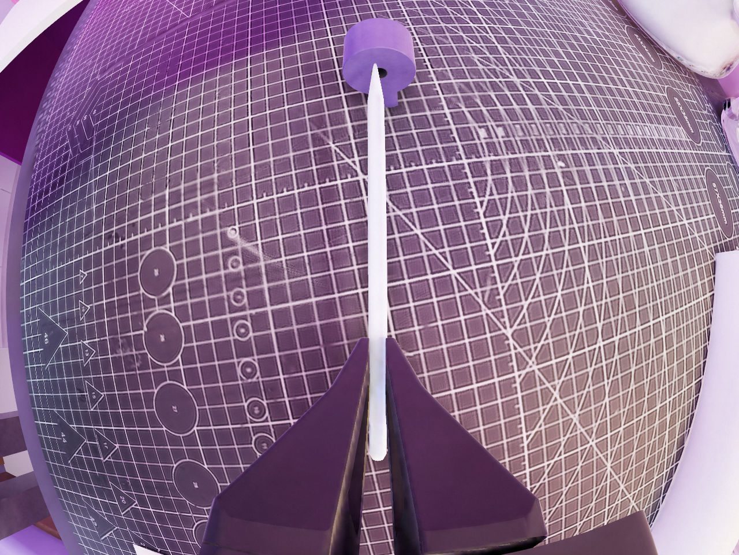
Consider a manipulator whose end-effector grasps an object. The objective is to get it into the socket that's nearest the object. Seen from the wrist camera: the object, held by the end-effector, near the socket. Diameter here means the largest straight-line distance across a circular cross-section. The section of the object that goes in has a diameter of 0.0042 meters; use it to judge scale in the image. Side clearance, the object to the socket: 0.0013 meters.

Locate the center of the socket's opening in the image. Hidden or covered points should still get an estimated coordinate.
(379,73)
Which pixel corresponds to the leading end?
(375,64)
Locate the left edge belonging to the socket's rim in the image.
(371,73)
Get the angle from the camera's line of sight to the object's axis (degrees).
51.8°
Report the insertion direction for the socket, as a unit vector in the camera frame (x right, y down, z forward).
[-0.01, -0.99, 0.14]
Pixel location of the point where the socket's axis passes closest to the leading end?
(379,78)
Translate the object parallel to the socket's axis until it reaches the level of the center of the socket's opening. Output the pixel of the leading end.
(375,59)
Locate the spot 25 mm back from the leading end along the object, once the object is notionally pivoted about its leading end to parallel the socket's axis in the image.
(376,110)
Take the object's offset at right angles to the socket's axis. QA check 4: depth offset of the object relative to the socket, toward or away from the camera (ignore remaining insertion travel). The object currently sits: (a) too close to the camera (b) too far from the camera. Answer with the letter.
a
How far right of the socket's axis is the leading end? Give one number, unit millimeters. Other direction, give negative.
-1.6
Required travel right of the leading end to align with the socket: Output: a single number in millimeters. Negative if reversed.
1.6
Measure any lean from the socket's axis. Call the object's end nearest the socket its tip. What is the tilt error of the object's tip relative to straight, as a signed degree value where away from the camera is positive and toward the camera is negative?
-7.1°
